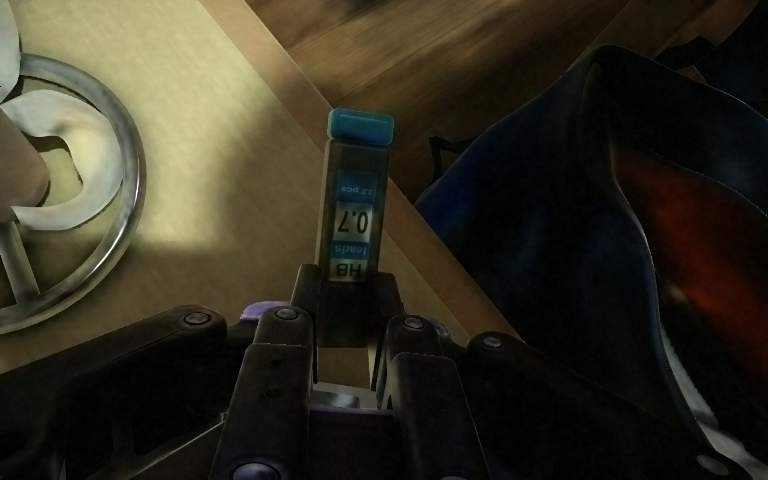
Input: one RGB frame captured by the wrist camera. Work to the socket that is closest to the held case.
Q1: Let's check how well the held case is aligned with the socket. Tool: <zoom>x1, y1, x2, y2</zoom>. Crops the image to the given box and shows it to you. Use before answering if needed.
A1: <zoom>110, 80, 470, 440</zoom>
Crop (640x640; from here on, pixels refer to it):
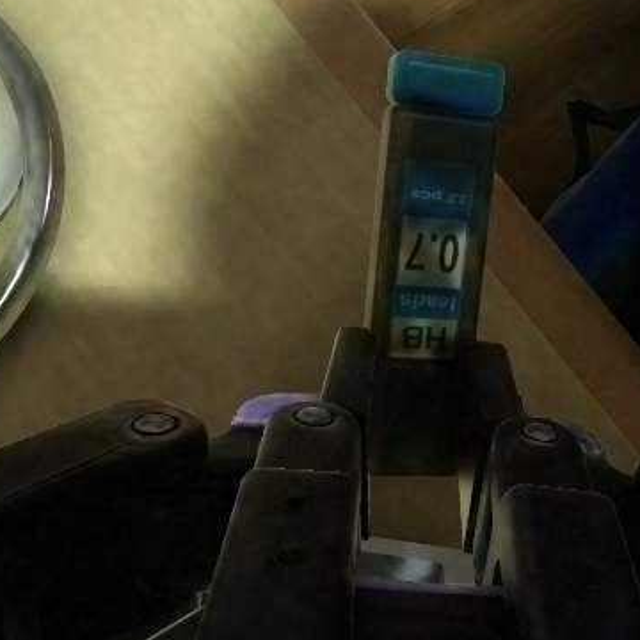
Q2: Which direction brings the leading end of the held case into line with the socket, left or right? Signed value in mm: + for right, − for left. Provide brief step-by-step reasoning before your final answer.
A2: Leading end at [405, 469], socket at [383, 569]
Gap along the axis ≈ 19.6 mm
Pushed straight in, it lands at [386, 569]
Its miss has a component of 2.3 px right
Scale that way ≈ 5.37 px/mm
Offset = 2.3 / 5.37 = 0.4 mm
So: -0.4
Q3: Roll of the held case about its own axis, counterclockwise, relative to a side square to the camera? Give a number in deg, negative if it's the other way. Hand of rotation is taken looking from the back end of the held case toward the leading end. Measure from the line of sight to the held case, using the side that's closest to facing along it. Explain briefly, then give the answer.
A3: Across its leading end, its midline runs from [353, 469] to [455, 469]
Square to the camera, that would run from [352, 465] to [457, 474]
So it's rolled about 14° counterclockwise
So: 14
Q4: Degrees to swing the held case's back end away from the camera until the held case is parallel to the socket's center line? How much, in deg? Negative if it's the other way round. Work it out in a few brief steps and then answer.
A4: If it were straight, the held case would be seen about 71° from end-on
It's seen about 69° from end-on
Its back end leans 71 - 69 = 2° towards the camera, so its leading end points away from the camera
So: 2
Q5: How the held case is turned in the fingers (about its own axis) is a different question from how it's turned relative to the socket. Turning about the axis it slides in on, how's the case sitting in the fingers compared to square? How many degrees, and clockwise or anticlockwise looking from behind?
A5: 12 degrees anticlockwise
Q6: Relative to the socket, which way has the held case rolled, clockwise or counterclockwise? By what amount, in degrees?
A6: Counterclockwise, 11 deg
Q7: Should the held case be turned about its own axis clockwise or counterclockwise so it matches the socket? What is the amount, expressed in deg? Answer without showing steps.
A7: Clockwise, 11 deg
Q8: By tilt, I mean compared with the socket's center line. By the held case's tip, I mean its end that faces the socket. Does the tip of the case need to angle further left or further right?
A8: Further left
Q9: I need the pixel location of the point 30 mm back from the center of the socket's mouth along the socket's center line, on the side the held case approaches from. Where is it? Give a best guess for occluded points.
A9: [413, 415]
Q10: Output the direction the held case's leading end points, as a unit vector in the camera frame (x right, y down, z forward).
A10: [-0.11, 0.98, 0.15]
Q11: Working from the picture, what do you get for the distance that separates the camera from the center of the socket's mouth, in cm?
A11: 17.7 cm
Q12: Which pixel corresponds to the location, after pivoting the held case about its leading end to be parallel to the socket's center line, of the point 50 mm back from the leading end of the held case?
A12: [457, 201]
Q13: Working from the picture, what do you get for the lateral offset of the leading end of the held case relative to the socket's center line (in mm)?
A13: 0.4 mm
